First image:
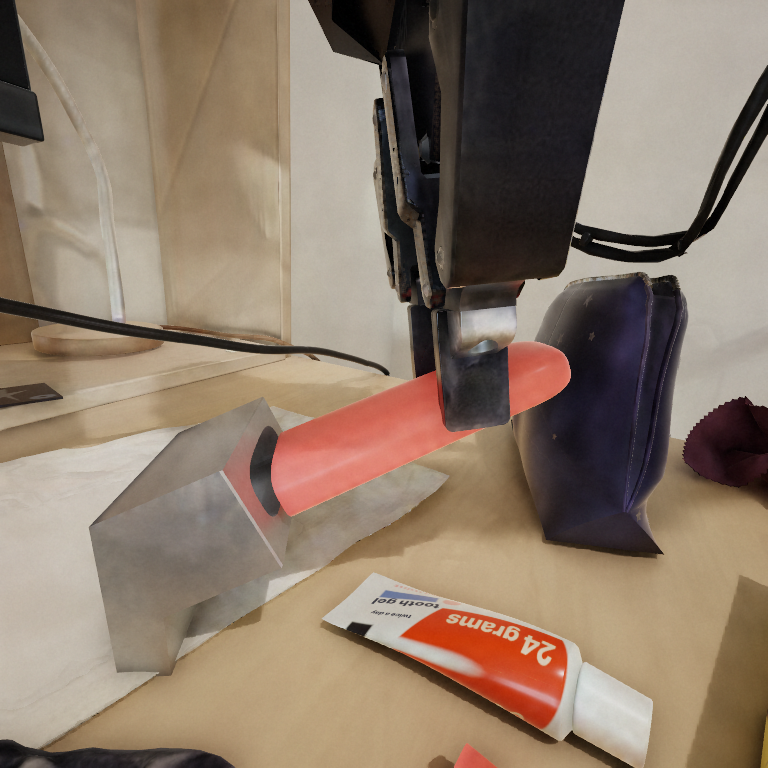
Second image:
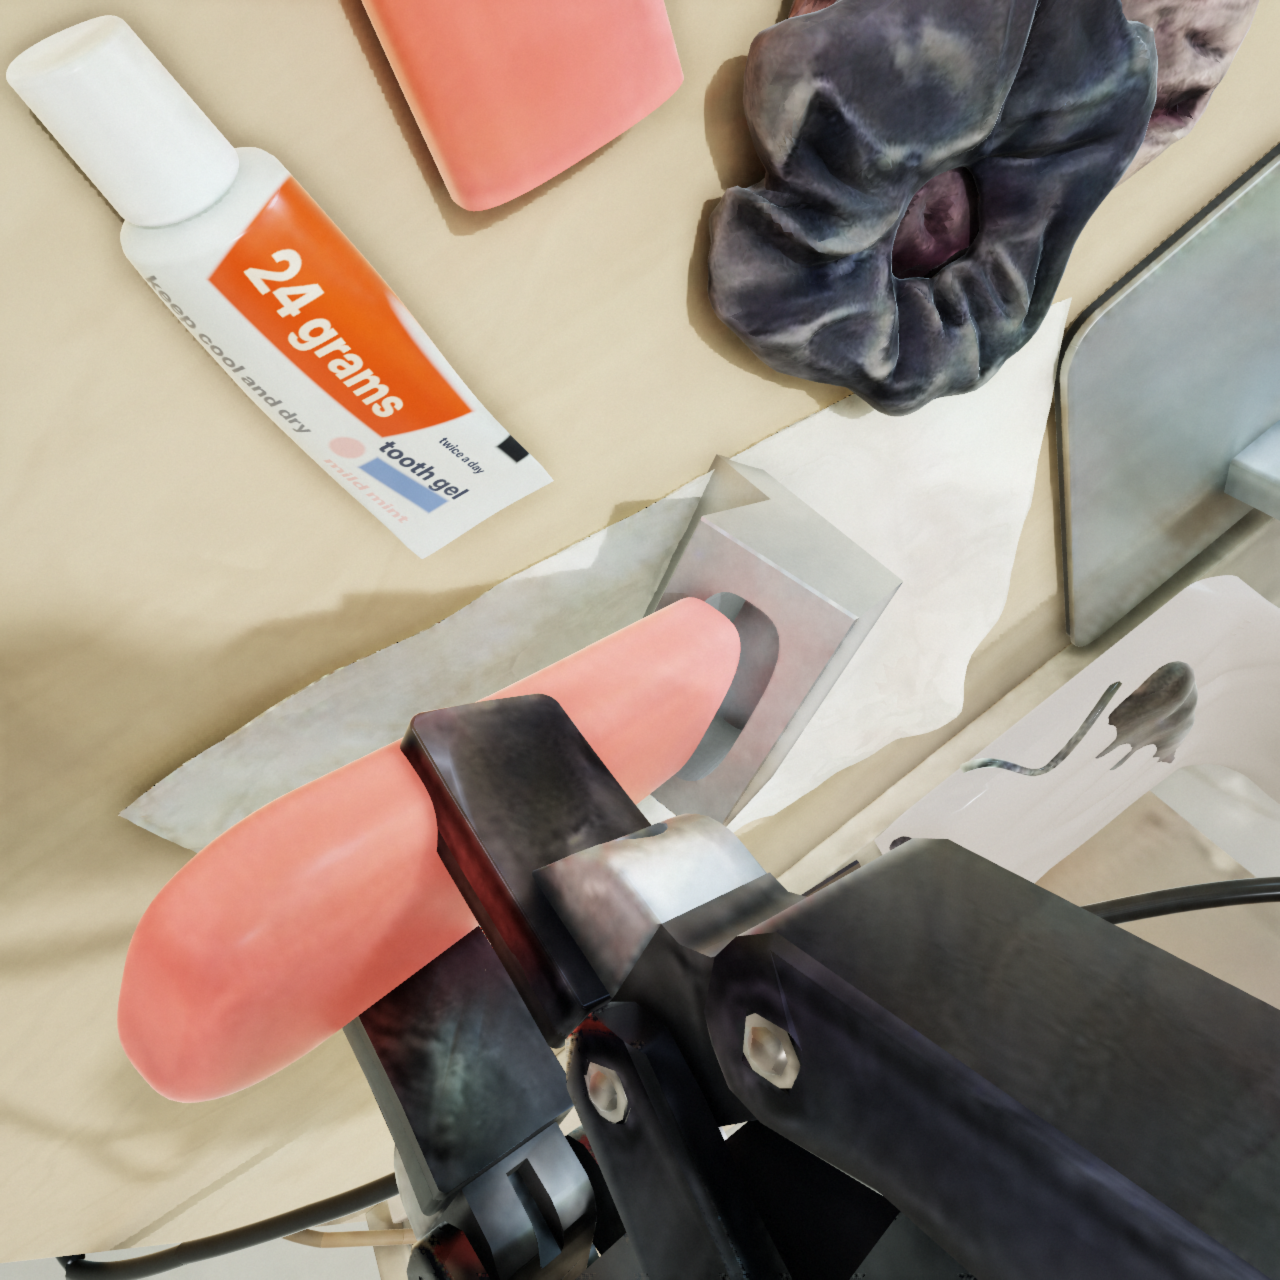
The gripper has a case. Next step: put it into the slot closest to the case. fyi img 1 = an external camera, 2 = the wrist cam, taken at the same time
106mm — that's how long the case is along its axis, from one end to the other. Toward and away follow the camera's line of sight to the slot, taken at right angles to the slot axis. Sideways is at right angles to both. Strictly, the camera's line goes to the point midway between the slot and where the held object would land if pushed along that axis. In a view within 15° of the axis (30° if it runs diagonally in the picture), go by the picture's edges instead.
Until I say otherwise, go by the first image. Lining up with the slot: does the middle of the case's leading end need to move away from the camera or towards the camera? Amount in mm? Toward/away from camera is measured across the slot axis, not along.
Towards, 5 mm
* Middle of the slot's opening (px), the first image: (271, 465)
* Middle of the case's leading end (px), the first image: (285, 469)
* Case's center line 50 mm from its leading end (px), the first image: (410, 416)
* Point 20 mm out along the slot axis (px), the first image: (322, 443)
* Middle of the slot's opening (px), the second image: (707, 691)
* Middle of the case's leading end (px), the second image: (675, 692)
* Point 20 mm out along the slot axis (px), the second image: (661, 723)
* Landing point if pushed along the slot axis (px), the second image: (681, 689)
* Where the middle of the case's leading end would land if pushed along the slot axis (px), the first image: (279, 472)

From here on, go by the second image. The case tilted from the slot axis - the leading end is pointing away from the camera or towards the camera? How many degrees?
0 degrees
